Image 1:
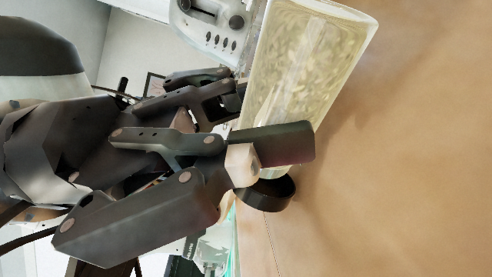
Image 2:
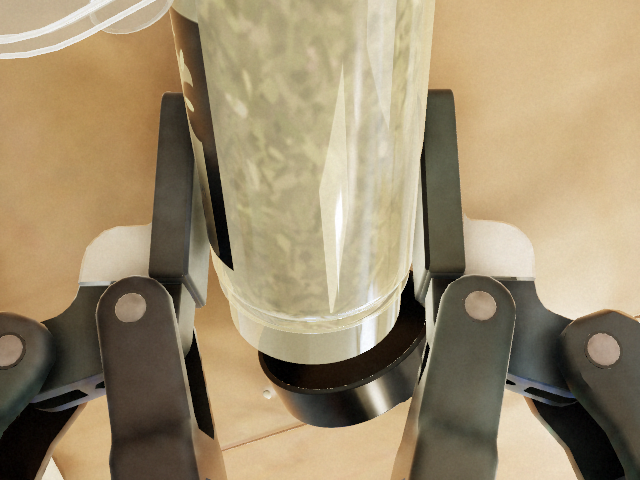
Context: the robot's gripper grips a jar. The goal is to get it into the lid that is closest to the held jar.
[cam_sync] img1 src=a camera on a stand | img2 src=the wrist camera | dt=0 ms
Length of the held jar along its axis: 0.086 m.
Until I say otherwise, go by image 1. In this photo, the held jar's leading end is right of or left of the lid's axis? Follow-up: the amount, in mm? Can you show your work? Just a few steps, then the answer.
Leading end at (263, 154), lid at (265, 175)
Gap along the axis ≈ 13.8 mm
Pushed straight in, it lands at (256, 171)
Its miss has a component of 9.9 px left
Scale that way ≈ 1.48 px/mm
Offset = 9.9 / 1.48 = 6.7 mm
=> Left, 6.7 mm
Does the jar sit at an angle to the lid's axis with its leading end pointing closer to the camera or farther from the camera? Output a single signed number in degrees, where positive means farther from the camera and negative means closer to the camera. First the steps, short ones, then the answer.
If it were straight, the jar would be seen about 65° from end-on
It's seen about 45° from end-on
Its back end leans 65 - 45 = 20° closer to the camera, so its leading end points farther from the camera
=> 20
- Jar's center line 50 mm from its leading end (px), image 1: (290, 88)
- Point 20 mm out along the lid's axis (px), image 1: (276, 150)
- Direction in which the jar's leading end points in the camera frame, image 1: [-0.21, 0.71, 0.67]
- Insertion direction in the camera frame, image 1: [-0.31, 0.87, 0.38]
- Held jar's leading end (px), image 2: (315, 298)
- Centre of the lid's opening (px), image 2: (342, 321)
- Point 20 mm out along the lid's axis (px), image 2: (313, 257)
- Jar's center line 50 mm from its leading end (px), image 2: (306, 95)
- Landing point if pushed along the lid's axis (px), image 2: (335, 341)
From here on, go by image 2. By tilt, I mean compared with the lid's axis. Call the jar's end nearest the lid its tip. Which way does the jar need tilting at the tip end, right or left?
Right
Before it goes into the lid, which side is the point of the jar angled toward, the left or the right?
It's angled toward the left.
